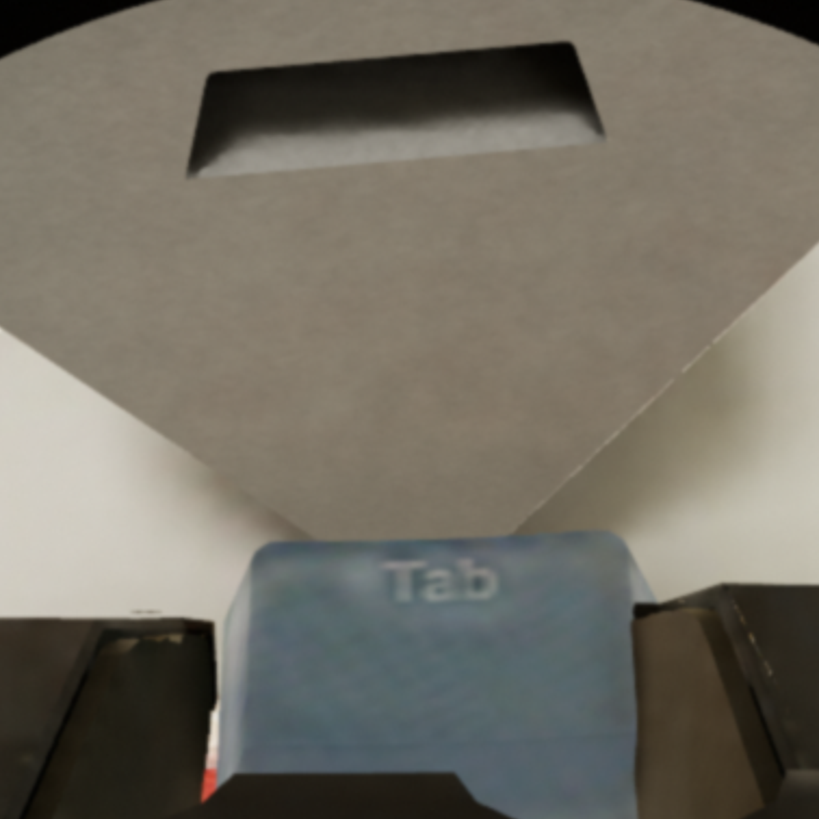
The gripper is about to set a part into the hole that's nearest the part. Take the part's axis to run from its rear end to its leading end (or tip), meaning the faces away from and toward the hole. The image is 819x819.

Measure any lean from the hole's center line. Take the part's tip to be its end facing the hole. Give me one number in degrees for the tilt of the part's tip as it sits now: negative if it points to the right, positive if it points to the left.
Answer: -3°

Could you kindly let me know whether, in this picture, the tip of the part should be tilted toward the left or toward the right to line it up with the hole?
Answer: The tip should be tilted toward the left.

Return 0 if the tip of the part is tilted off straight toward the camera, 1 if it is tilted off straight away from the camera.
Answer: 1

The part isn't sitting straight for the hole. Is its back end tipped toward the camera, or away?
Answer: Toward

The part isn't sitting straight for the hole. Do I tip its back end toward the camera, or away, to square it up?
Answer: Away

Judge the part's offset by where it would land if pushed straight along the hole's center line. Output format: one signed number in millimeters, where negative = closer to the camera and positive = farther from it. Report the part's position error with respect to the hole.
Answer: 2

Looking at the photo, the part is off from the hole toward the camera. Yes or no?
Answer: No
